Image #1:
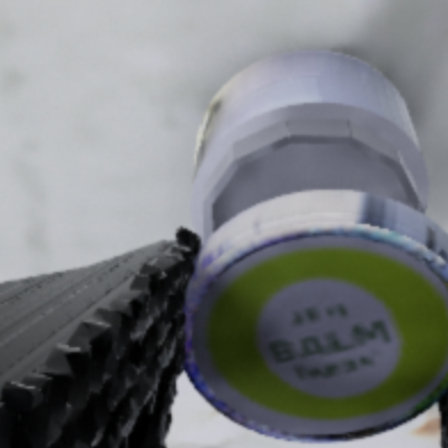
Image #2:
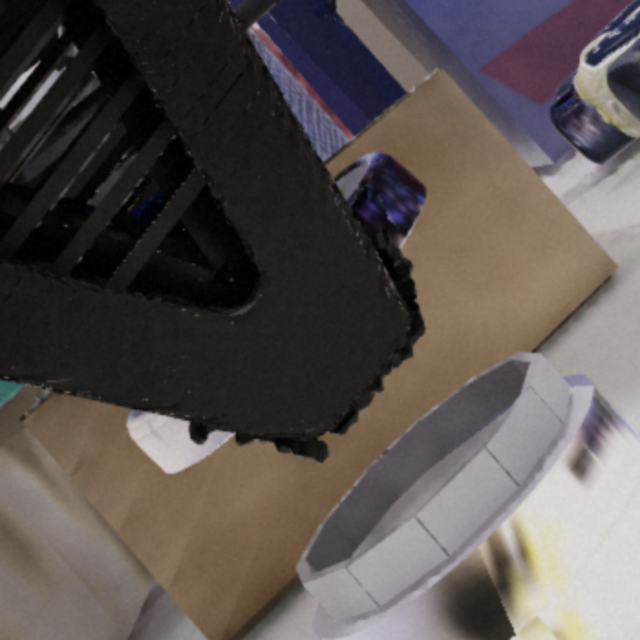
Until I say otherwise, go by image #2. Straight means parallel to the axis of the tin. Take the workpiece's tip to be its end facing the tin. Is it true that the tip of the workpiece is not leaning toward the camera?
Yes

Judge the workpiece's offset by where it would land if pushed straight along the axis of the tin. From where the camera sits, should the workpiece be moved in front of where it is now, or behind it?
in front

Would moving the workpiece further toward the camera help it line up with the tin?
Yes

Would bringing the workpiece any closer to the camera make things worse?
No

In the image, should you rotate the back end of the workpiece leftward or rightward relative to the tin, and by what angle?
Rightward, 6°

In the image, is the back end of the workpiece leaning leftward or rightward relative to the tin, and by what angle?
Leftward, 6°

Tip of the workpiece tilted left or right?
Right
